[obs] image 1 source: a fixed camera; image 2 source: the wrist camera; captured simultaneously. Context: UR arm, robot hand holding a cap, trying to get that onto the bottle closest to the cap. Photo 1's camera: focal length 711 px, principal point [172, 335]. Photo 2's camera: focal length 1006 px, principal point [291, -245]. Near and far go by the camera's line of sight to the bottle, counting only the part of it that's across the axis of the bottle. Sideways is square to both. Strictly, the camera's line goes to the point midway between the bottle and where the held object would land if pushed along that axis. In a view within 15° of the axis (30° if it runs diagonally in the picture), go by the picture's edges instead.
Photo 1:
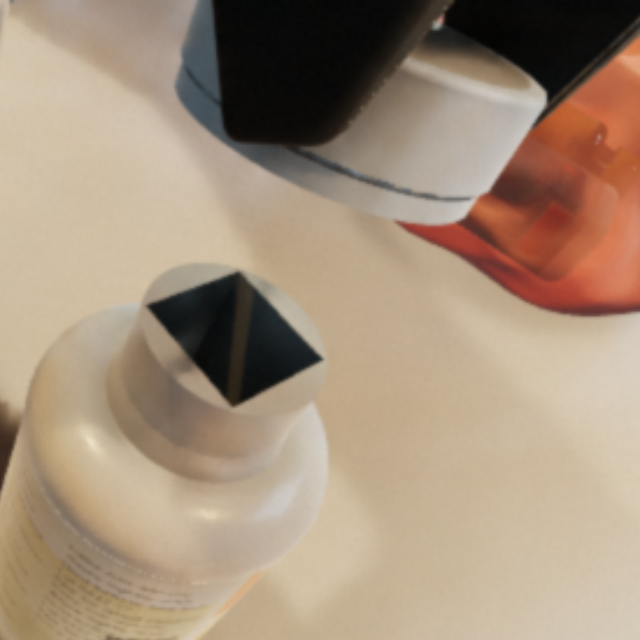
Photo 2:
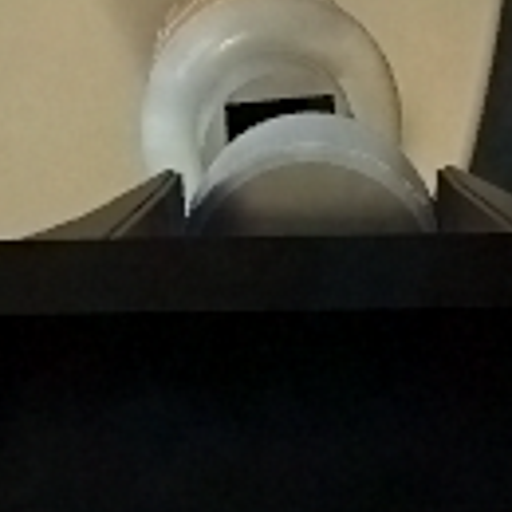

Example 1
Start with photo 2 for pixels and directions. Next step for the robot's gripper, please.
Swing the cap's tail end 9 degrees right and 5 degrees toward the camera, pivoting on its leading end. Shift the cap 2.7 mm toward the camera. Then guide it straight on.
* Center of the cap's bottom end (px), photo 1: [323, 136]
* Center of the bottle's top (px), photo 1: [236, 333]
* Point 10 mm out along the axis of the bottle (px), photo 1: [262, 288]
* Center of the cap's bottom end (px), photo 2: [312, 233]
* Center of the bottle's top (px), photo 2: [283, 155]
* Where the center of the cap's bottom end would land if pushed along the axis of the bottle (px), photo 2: [291, 168]
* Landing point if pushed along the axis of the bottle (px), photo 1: [220, 324]
